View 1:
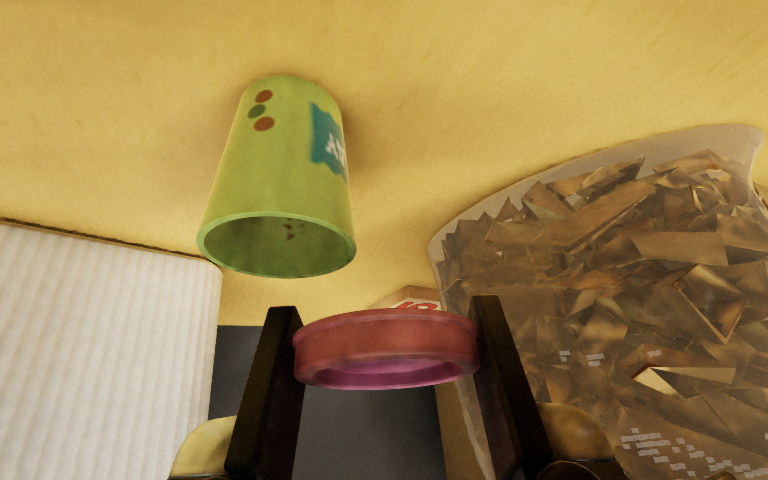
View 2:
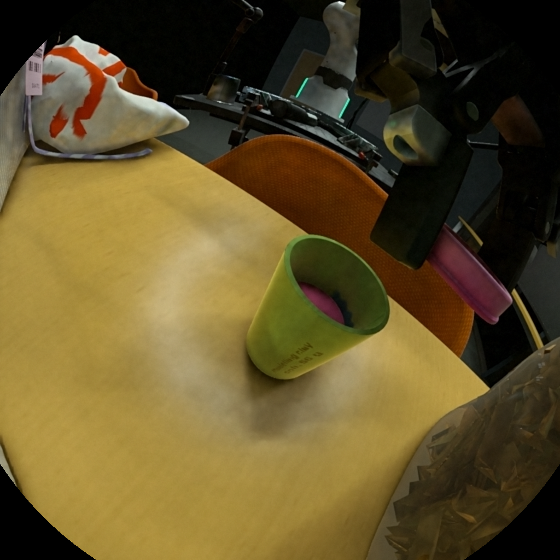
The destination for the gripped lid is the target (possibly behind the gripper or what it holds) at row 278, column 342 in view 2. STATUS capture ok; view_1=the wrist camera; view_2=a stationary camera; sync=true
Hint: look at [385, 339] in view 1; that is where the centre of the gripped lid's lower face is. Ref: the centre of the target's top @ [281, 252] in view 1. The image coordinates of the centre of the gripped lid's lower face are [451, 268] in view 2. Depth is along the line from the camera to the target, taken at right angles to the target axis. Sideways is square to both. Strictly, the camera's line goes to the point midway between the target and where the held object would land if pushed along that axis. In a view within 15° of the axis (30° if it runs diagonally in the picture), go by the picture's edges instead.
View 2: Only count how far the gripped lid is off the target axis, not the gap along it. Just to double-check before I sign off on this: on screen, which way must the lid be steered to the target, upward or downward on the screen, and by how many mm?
Upward, 25 mm
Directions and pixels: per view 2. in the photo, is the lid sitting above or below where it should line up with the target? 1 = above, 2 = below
2
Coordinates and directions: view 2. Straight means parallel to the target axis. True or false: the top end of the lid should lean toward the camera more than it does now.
True
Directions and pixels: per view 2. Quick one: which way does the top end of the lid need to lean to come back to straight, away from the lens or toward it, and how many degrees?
Toward the lens, 3°
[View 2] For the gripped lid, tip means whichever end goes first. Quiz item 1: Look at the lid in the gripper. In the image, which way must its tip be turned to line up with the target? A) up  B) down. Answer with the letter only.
A
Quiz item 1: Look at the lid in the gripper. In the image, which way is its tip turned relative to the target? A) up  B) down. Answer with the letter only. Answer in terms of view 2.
B
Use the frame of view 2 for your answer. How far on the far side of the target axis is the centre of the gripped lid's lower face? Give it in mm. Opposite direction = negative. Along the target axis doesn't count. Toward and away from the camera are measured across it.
16
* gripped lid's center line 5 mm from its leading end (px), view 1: [386, 358]
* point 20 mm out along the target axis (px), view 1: [275, 319]
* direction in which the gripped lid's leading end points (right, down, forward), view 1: [-0.05, -0.85, 0.52]
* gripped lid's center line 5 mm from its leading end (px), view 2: [460, 257]
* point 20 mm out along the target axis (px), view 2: [378, 236]
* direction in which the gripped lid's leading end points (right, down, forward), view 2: [-0.40, 0.69, 0.61]
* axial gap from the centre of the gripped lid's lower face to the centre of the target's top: 27 mm
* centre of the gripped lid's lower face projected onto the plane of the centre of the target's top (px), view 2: [402, 312]
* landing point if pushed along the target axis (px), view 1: [380, 251]
